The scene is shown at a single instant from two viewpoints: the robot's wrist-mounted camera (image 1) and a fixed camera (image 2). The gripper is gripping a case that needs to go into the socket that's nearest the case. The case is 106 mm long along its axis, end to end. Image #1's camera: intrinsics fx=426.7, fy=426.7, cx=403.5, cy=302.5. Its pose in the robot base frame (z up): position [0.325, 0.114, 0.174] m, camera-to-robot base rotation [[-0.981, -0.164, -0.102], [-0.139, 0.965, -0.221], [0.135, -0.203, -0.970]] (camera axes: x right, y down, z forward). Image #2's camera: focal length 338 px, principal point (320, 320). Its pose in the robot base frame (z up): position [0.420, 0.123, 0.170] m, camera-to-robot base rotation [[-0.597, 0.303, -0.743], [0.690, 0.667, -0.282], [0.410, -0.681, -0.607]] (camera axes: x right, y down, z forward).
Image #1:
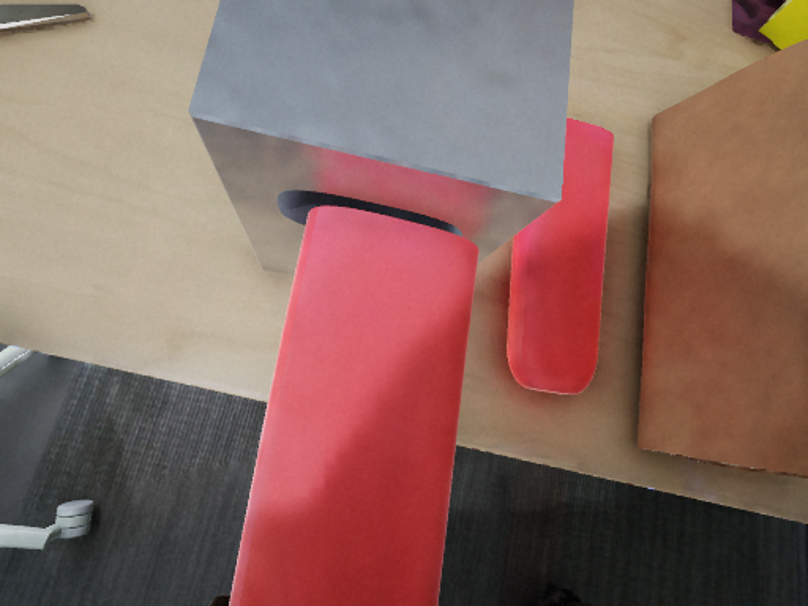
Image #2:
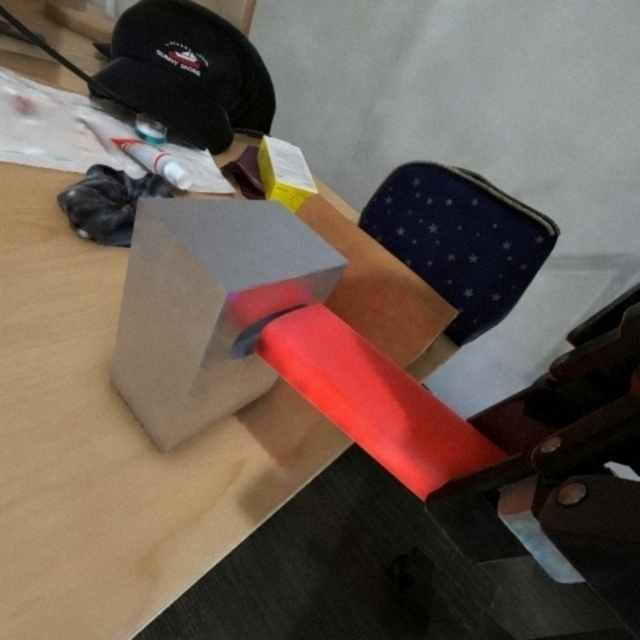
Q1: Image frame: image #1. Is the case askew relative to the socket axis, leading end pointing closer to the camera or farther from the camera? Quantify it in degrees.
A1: farther, 7 degrees

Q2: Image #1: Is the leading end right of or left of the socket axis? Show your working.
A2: Leading end at (394, 239), socket at (371, 223)
Gap along the axis ≈ 4.2 mm
Pushed straight in, it lands at (396, 223)
Its miss has a component of 24.9 px right
Scale that way ≈ 3.98 px/mm
Offset = 24.9 / 3.98 = 6.3 mm
Answer: right

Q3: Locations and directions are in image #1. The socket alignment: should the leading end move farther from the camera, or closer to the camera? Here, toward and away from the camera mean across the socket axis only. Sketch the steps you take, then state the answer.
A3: Image #1: leading end at (394, 239), socket at (371, 223)
Image #2: leading end at (292, 327), socket at (273, 329)
Let g be the gap along the axis, d the offset away from image #1's camera, and s the offset to the right in image #1
s ≈ 6.3 mm
In image #1 it looks 2.7 mm out along the axis: 0.92 g + 0.38 d - 0.01 s = 2.7
In image #2 it looks 6.5 mm across the axis (right is positive): -0.67 d + 0.74 s = 6.5
Solving: g = 4.1 mm, d = -2.7 mm
Answer: farther

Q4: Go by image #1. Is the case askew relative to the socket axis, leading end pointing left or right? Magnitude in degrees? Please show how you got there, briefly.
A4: Leading end at (394, 239)
50 mm back along its center line: (360, 451)
If it were straight, that would be at (361, 449)
The difference has a component of 1.5 px left
At about 4.67 px/mm, that's 1.5 / 4.67 = 0.3 mm
Its back end leans asin(0.3 / 50) = 0° that way
Answer: 0 degrees

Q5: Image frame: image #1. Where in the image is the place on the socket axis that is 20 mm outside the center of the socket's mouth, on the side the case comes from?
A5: (358, 299)

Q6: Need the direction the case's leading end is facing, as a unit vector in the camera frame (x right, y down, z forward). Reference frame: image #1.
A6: [0.13, -0.93, 0.34]

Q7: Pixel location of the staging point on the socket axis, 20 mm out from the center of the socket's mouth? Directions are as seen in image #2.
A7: (305, 362)

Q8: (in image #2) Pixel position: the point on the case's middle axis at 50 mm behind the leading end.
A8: (384, 404)

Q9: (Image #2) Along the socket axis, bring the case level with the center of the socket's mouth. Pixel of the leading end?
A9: (285, 320)

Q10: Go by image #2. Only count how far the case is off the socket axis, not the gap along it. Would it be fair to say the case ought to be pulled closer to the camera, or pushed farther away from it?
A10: pulled
